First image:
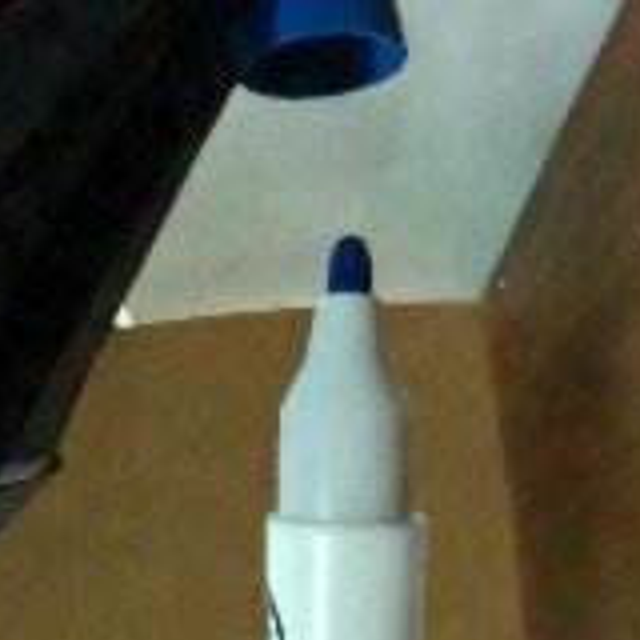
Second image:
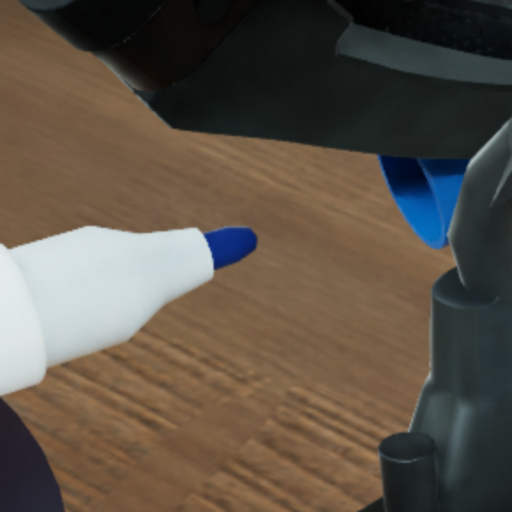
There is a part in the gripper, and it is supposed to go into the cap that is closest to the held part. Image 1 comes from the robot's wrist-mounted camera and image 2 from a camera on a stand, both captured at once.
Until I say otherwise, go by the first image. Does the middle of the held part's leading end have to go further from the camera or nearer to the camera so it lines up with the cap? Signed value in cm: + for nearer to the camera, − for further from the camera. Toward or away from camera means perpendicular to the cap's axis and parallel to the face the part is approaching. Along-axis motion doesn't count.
0.37
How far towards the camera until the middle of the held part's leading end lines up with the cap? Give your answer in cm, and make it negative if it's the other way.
0.37
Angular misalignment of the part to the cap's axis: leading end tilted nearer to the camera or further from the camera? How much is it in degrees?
further, 1°
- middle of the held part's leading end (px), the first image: (350, 234)
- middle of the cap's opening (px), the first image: (322, 67)
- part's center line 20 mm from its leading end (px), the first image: (347, 436)
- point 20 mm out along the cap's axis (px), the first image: (356, 256)
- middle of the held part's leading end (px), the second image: (257, 236)
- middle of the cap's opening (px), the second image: (409, 185)
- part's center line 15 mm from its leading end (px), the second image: (128, 276)
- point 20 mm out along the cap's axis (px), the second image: (246, 263)
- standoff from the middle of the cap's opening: 1.69 cm
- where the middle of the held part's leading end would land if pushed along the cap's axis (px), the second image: (394, 171)
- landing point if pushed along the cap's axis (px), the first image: (323, 82)
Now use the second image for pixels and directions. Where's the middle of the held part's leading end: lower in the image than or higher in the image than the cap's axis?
higher
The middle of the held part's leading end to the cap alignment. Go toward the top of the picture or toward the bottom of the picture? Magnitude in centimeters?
down, 0.20 cm
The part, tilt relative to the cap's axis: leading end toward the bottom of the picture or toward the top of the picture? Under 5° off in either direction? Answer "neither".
down
